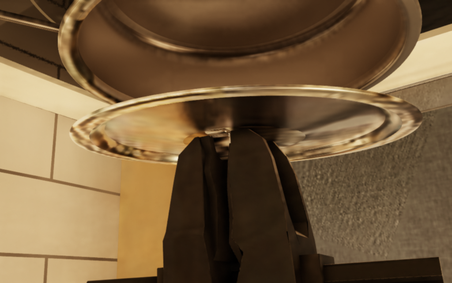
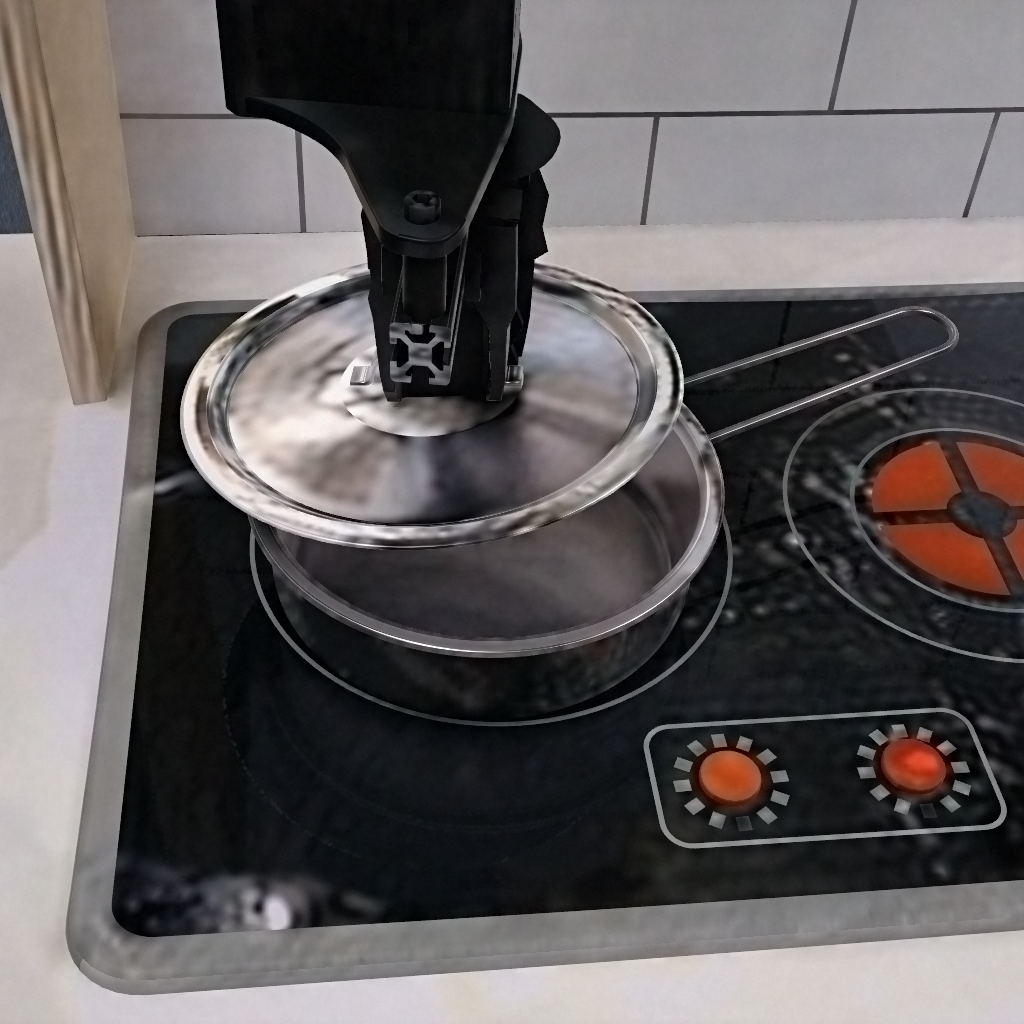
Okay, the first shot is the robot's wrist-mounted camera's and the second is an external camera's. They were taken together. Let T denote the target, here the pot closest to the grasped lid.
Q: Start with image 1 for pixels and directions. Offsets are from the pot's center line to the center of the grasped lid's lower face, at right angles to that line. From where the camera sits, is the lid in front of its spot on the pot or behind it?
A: behind
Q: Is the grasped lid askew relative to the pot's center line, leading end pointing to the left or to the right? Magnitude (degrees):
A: right, 1 degree
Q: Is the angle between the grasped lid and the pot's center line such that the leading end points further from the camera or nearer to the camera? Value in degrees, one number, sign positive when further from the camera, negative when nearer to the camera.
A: -6
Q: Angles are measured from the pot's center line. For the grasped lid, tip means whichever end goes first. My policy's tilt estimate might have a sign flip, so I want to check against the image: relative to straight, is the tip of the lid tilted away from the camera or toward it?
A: The tip is tilted toward the camera.
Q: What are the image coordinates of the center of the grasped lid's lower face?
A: [243, 130]
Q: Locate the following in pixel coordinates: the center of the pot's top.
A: [239, 65]
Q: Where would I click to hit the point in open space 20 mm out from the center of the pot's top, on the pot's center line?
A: [243, 131]
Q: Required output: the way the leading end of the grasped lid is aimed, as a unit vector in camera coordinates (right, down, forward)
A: [-0.03, -0.98, 0.20]
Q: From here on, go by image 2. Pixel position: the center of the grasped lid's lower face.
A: [432, 393]
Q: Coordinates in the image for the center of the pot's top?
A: [485, 468]
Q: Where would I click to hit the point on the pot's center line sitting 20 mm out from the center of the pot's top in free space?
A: [488, 393]
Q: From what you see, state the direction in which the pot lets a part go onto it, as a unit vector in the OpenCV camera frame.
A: [-0.04, 0.72, 0.70]
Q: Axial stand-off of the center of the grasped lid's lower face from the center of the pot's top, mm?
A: 15.3 mm
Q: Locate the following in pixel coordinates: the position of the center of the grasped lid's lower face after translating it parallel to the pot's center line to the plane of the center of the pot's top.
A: [432, 450]
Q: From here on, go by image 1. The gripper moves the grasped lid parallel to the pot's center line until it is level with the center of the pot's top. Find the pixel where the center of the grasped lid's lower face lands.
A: [240, 84]
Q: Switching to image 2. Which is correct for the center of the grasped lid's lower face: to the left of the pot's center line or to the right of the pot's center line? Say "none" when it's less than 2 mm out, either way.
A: left
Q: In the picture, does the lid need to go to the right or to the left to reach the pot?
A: It needs to go to the right.
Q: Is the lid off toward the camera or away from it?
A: away
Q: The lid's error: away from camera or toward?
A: Away from the camera.
